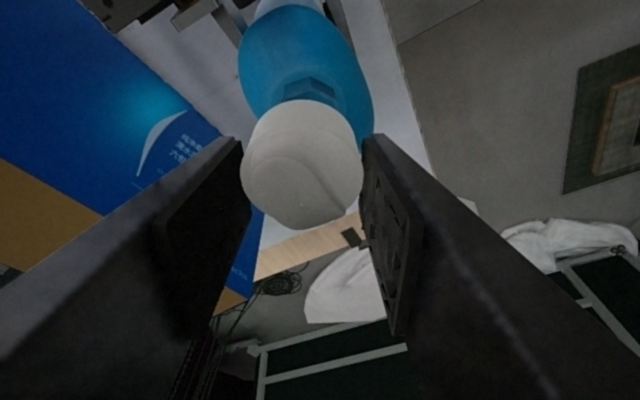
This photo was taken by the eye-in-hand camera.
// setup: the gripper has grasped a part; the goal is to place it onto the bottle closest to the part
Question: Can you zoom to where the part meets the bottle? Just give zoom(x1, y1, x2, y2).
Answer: zoom(170, 10, 390, 230)
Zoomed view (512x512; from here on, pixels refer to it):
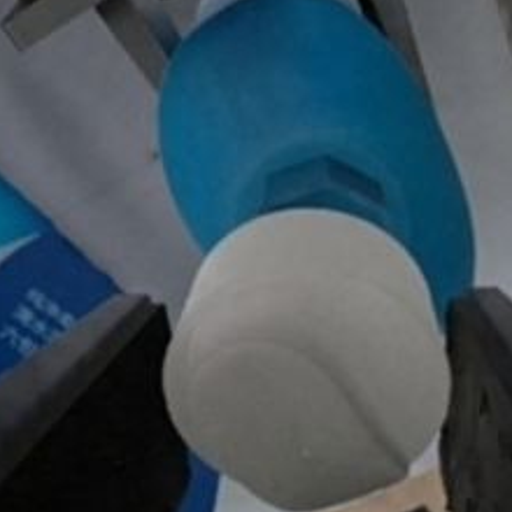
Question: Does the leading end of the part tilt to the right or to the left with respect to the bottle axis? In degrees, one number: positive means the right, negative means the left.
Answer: 2
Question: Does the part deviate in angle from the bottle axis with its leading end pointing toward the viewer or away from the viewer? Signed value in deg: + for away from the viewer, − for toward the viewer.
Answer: -2
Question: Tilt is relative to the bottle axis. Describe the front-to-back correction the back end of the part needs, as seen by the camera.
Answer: Leaning toward the camera
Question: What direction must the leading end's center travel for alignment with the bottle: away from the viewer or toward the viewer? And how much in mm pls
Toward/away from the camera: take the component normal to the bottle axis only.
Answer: Away, 2.2 mm
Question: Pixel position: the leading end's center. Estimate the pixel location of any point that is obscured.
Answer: (311,326)
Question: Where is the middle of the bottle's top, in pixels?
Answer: (322,263)
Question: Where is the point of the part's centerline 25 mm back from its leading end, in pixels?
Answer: (305,457)
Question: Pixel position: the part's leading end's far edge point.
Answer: (315,419)
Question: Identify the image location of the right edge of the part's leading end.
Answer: (431,326)
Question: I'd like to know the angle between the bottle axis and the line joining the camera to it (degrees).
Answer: 24°
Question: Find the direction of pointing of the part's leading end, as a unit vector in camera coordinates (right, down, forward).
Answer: [-0.01, -0.67, 0.75]
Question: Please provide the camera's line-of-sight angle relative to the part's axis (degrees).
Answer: 32°
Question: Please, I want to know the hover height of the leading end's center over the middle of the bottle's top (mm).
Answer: 24.1 mm
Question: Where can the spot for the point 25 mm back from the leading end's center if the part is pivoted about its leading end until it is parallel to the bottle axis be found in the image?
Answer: (314,450)
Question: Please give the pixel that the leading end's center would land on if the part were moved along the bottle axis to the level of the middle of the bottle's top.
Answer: (310,250)
